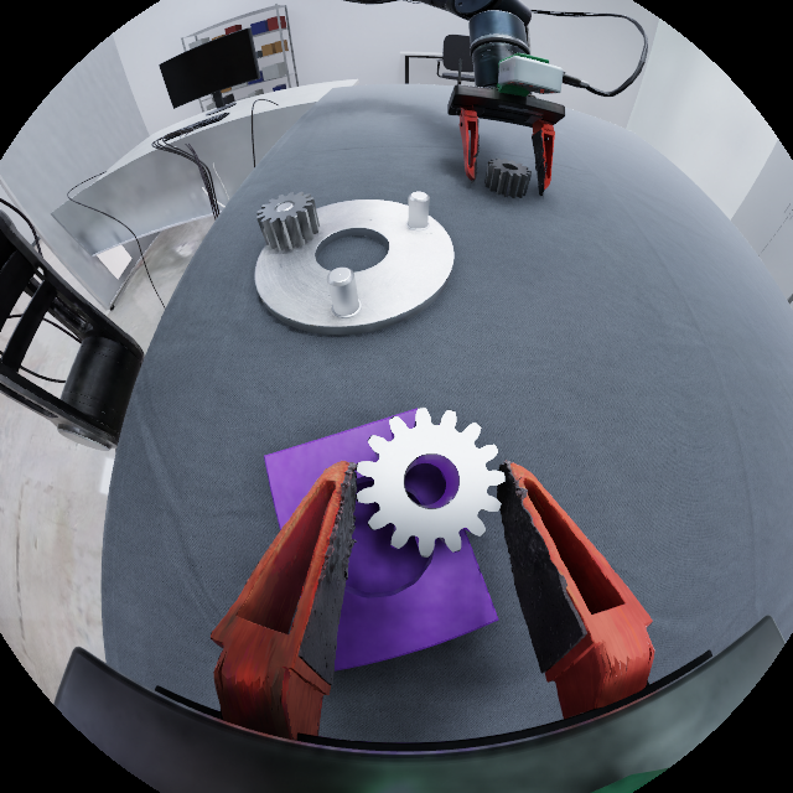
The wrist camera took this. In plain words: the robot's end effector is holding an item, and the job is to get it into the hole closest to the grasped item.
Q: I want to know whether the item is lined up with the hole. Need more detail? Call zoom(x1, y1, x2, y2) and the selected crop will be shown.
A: zoom(230, 300, 640, 710)
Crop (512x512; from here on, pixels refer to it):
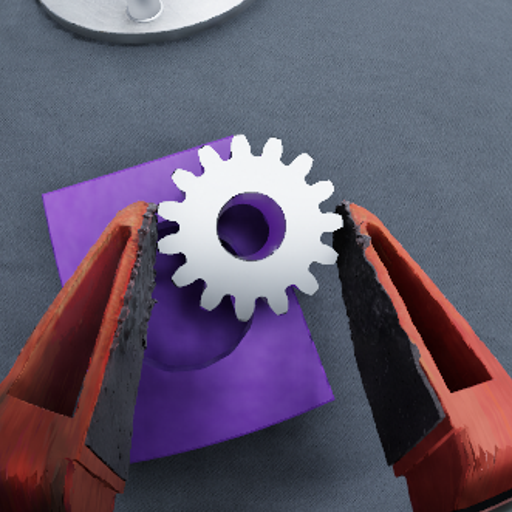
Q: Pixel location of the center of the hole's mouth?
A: (177, 296)
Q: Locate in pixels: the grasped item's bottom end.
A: (242, 230)
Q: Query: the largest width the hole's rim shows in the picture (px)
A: 156 px
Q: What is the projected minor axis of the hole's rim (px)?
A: 151 px
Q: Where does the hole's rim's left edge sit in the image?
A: (99, 292)
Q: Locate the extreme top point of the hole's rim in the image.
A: (178, 219)
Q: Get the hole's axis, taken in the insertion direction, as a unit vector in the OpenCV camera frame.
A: [0.01, 0.43, 0.91]
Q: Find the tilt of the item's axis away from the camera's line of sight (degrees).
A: 5 degrees
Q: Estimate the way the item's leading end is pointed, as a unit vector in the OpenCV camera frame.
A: [0.01, 0.30, 0.95]
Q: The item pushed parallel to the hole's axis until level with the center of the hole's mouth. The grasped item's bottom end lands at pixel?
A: (241, 233)
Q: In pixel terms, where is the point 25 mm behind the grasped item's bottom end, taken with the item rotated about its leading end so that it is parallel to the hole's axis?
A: (250, 211)
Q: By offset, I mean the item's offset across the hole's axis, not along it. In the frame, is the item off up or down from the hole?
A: up
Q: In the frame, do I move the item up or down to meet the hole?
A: down
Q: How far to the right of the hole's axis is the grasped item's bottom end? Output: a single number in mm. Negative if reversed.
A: 19
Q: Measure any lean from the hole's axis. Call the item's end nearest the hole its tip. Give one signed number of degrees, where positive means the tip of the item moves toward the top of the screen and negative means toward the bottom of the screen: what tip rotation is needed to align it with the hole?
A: -8
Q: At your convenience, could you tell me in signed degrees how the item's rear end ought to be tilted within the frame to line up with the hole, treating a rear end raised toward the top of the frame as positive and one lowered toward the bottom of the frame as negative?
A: +8°
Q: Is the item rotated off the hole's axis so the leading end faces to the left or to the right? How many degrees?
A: 0 degrees
